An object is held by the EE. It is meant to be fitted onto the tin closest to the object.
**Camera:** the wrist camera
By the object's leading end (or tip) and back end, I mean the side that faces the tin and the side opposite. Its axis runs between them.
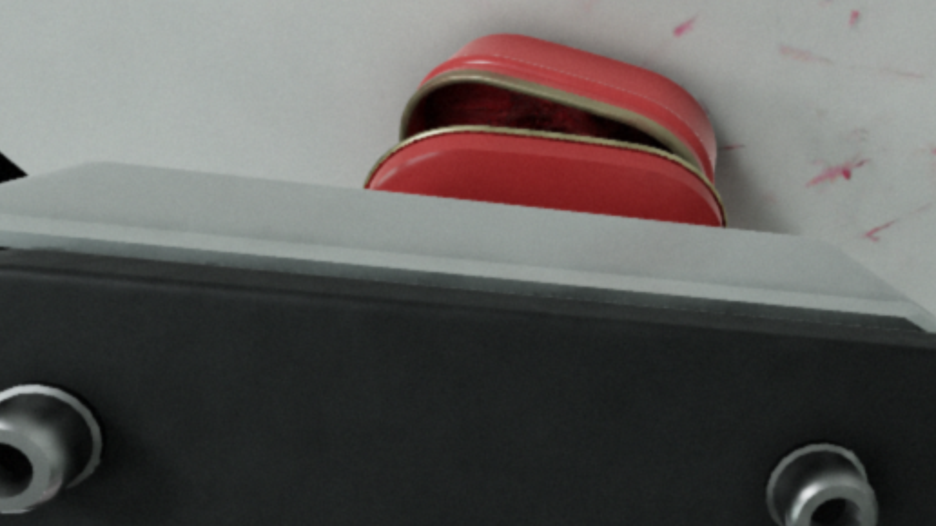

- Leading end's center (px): [531, 341]
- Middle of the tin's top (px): [534, 286]
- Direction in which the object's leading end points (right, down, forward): [-0.03, -0.63, 0.78]
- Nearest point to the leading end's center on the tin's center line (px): [511, 335]
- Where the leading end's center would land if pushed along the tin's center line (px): [553, 291]
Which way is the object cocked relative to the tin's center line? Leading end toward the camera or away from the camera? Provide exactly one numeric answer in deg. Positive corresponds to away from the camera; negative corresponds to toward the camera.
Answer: 7
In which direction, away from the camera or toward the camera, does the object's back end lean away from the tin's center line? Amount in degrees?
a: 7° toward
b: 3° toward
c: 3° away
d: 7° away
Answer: a
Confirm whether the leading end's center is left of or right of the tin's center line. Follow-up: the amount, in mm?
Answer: Right, 6 mm
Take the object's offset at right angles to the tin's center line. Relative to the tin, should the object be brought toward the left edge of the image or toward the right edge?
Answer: It should be brought toward the left edge.
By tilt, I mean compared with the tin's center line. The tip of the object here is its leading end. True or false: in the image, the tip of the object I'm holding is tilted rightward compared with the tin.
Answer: False
